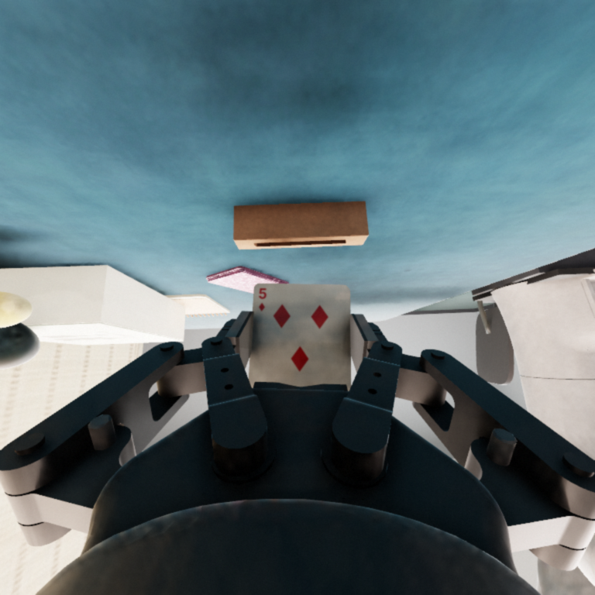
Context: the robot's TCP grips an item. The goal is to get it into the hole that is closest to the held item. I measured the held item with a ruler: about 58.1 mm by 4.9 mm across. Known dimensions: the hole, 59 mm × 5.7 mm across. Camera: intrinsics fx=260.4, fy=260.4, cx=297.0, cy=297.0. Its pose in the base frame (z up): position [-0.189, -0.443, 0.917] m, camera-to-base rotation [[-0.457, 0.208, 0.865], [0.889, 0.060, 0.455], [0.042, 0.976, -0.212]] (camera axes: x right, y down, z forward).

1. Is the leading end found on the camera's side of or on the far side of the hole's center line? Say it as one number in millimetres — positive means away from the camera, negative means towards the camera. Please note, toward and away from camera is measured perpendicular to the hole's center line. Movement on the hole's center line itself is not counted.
-2.1
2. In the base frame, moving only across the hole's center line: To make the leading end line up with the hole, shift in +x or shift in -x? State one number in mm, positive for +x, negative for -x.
1.8
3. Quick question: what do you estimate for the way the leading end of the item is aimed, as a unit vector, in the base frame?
[-0.04, 0.05, -1.00]
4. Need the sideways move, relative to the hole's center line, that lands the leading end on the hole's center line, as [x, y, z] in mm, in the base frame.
[1.8, 1.1, 0.0]
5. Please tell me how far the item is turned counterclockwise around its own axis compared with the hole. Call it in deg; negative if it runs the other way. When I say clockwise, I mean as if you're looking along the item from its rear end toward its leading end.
1
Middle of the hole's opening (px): (300, 243)
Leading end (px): (302, 284)
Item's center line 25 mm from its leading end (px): (301, 325)
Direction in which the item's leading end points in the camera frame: [0.03, -0.98, 0.20]
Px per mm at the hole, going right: 1.6
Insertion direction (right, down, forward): [-0.04, -0.98, 0.21]
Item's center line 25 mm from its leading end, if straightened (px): (304, 325)
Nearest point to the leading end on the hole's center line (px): (302, 285)
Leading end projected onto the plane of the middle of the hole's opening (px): (300, 241)
